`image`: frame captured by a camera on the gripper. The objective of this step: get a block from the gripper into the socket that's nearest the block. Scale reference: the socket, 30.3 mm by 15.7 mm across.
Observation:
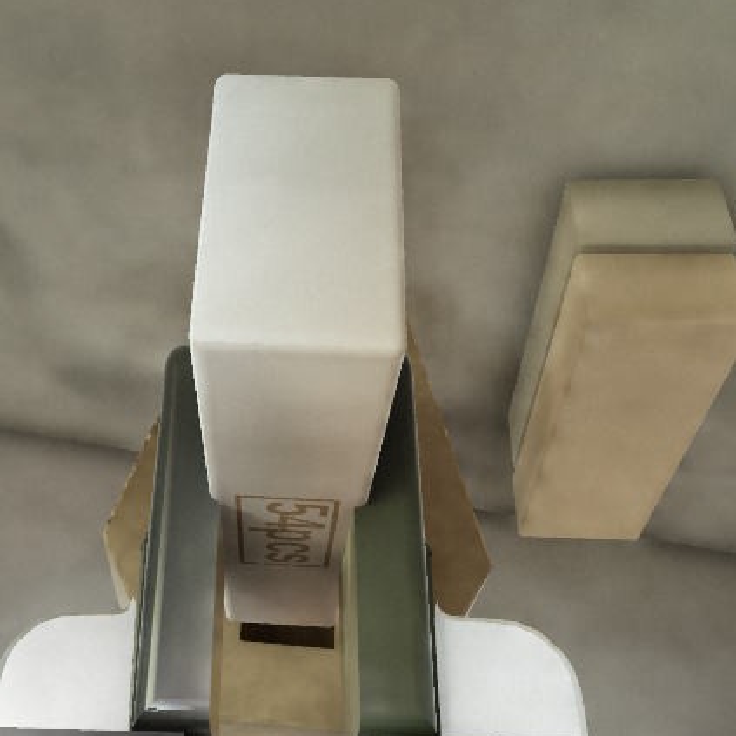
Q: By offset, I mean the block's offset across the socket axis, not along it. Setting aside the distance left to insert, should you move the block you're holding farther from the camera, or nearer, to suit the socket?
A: Farther
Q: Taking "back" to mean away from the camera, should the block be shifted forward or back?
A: back
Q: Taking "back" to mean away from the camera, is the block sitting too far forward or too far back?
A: too far forward
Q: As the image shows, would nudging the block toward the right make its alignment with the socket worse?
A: No
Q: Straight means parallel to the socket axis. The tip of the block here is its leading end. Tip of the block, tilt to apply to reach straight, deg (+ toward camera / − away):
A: 8°
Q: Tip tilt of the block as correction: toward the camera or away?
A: As correction, the tip should be tilted 8° toward the camera.
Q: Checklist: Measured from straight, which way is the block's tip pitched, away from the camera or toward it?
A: The tip is pitched 8° away from the camera.
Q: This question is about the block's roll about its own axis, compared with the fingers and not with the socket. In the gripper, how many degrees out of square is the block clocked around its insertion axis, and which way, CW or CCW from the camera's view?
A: 2° CW
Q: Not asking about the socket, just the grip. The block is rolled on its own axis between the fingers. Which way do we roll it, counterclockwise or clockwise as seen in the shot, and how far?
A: Counterclockwise, 2°
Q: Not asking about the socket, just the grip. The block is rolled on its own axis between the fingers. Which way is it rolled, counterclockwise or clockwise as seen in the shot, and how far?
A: Clockwise, 2°
